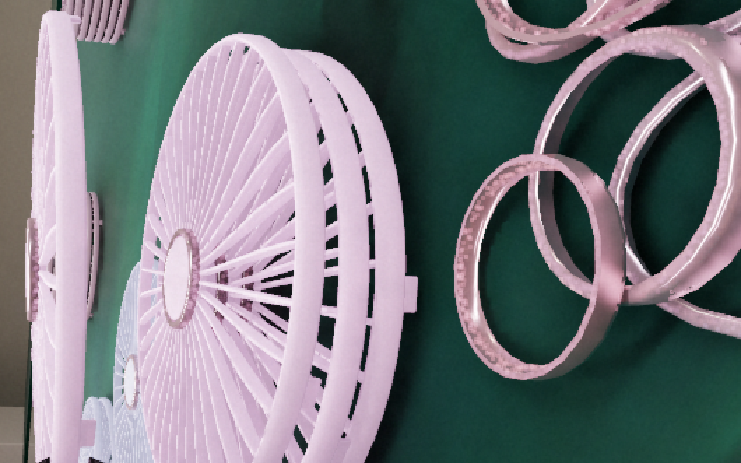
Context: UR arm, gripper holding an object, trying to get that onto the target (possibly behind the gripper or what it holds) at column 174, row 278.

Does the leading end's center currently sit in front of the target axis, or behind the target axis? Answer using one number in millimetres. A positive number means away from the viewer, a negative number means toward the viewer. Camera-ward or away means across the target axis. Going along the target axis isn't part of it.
-0.1

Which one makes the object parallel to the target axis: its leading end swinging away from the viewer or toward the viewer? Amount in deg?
toward, 0.8°

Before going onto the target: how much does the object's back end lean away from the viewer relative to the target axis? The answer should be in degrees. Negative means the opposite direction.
-0.8

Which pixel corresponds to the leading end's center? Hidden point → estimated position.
(66, 270)

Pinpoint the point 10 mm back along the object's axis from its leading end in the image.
(34, 270)

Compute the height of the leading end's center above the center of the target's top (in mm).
34.0 mm

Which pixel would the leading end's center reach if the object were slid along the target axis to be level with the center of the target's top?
(174, 276)

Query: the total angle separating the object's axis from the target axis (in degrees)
3.4°
